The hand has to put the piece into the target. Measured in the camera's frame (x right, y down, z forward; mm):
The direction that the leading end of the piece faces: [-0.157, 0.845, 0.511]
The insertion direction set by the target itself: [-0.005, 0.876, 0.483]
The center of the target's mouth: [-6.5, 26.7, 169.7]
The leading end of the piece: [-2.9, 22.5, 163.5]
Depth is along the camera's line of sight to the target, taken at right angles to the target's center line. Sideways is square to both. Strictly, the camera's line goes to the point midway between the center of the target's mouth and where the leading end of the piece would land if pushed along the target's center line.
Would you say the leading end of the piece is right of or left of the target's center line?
Right

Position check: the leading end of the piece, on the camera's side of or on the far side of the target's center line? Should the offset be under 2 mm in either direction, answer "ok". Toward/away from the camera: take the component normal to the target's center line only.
Camera's side

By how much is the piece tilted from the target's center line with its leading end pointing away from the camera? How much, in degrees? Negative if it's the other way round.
+3

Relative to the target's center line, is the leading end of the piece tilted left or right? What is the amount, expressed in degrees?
Left, 9°
